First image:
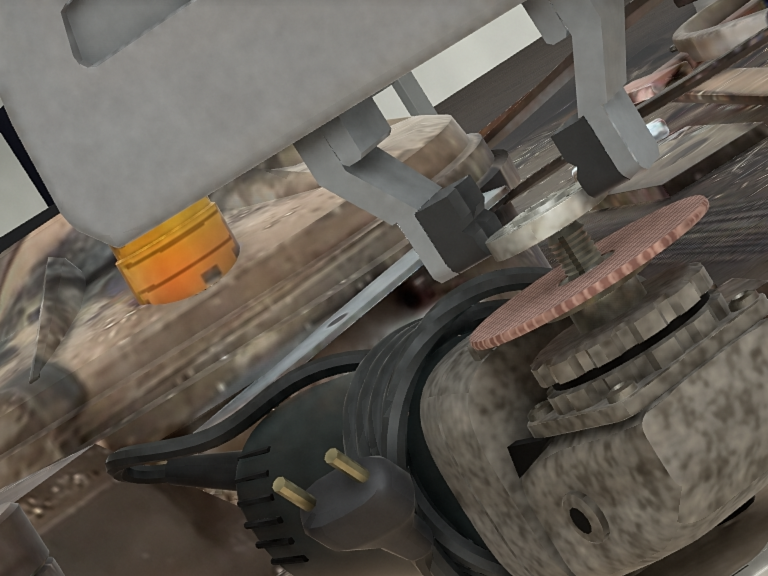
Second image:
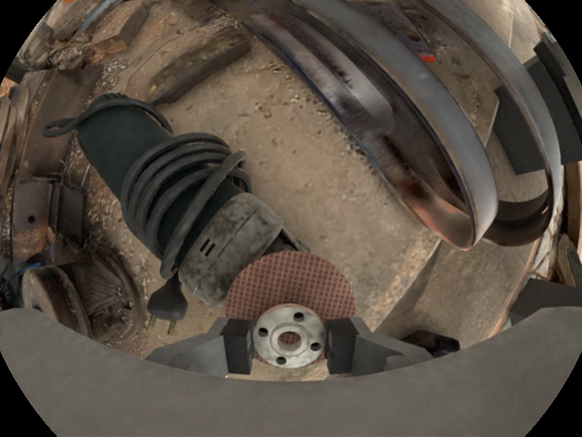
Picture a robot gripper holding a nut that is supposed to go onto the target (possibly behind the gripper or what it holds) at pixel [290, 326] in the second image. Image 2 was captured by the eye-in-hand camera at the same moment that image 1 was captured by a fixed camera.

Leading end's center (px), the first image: [552, 227]
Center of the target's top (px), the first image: [561, 228]
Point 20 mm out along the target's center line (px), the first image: [515, 154]
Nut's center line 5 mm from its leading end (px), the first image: [540, 208]
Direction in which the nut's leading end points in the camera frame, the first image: [0.53, 0.85, 0.08]
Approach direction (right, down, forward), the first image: [0.53, 0.84, 0.09]
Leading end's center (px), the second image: [289, 334]
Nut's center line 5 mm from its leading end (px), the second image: [289, 340]
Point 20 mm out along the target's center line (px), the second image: [290, 351]
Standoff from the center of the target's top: 1.6 mm
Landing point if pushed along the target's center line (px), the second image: [289, 333]
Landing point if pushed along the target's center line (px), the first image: [555, 233]

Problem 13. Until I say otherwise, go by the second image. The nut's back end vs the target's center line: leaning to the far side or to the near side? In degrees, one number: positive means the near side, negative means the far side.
0

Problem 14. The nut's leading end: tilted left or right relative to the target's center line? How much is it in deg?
0 degrees

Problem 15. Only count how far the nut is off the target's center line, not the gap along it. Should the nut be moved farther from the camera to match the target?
No
